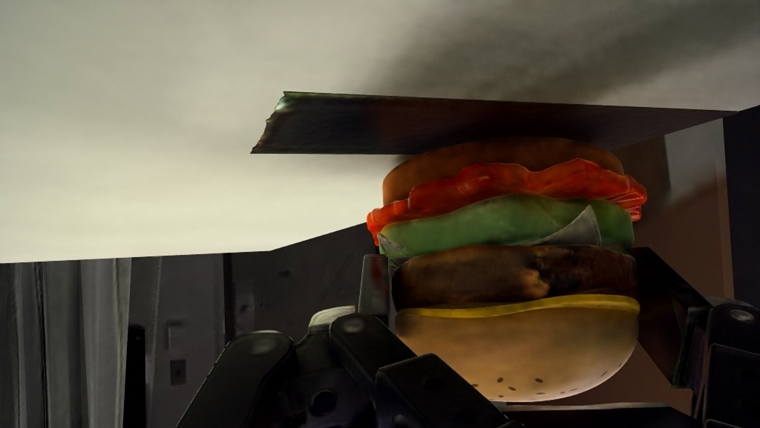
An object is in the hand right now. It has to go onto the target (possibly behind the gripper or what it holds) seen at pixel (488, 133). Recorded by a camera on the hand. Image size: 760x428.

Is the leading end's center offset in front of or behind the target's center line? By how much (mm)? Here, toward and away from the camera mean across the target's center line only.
27.6 mm behind
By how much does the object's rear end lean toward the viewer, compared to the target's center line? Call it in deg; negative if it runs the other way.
8
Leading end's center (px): (494, 176)
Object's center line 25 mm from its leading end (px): (501, 258)
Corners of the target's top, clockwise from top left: (283, 91), (742, 111), (598, 156), (249, 153)
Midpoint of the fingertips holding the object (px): (499, 271)
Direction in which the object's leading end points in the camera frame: [-0.04, -0.97, 0.24]
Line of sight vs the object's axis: 73 deg
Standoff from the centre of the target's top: 6.9 mm
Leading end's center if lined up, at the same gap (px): (490, 160)
